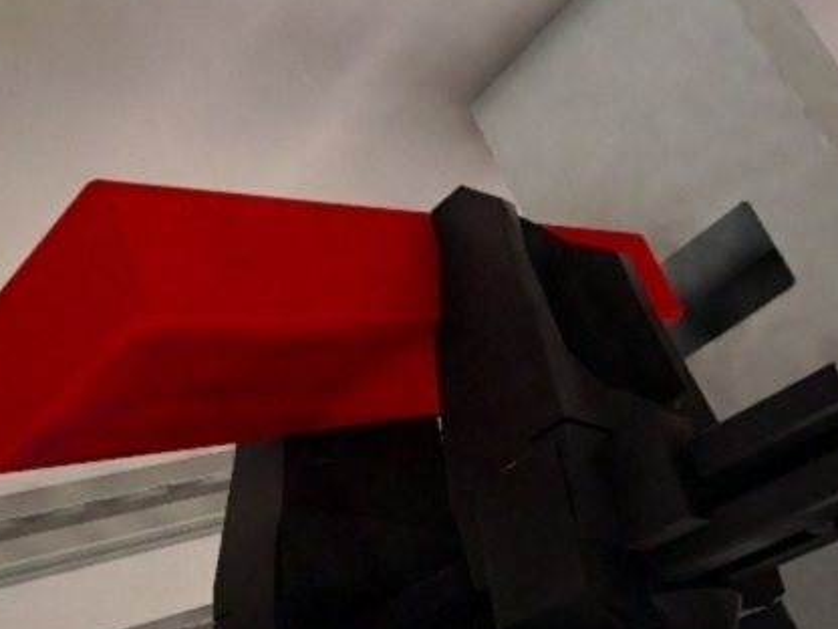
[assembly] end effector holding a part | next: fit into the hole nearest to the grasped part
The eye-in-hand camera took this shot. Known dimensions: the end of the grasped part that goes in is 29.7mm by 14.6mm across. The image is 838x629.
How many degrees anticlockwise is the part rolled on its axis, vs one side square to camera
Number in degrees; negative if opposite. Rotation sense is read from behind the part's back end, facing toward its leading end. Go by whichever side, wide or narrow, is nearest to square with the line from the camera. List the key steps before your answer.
Across its leading end, its midline runs from [575, 281] to [615, 362]
Square to the camera, that would run from [594, 275] to [595, 367]
So it's rolled about 29° anticlockwise
Answer: 29

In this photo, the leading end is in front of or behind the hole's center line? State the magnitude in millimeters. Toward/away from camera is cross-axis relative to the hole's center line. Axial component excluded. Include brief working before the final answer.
Leading end at [595, 321], hole at [695, 294]
Gap along the axis ≈ 15.0 mm
Pushed straight in, it lands at [647, 321]
Its miss has a component of 47.4 px away from the viewer
Scale that way ≈ 5.29 px/mm
Offset = 47.4 / 5.29 = 9.0 mm
Answer: Behind, 9.0 mm

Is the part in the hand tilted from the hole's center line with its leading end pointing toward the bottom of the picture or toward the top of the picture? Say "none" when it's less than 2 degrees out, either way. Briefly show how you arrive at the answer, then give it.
Leading end at [595, 321]
50 mm back along its center line: [371, 323]
If it were straight, that would be at [352, 323]
The difference has a component of 0.0 px toward the bottom of the picture
At about 8.32 px/mm, that's 0.0 / 8.32 = 0.0 mm
Its back end leans asin(0.0 / 50) = 0° that way
Answer: none

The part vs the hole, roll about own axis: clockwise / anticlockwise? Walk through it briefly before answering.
Across its leading end, its midline runs from [575, 281] to [615, 362]
Matched to the hole, that would run from [574, 282] to [616, 361]
So it's rolled about 2° clockwise
Answer: Clockwise

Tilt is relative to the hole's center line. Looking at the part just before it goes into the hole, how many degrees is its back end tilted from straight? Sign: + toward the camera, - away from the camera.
+4°

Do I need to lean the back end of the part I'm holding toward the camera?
No.
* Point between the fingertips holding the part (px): [420, 300]
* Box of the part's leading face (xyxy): [512, 232, 689, 404]
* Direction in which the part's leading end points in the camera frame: [0.64, 0.01, 0.77]
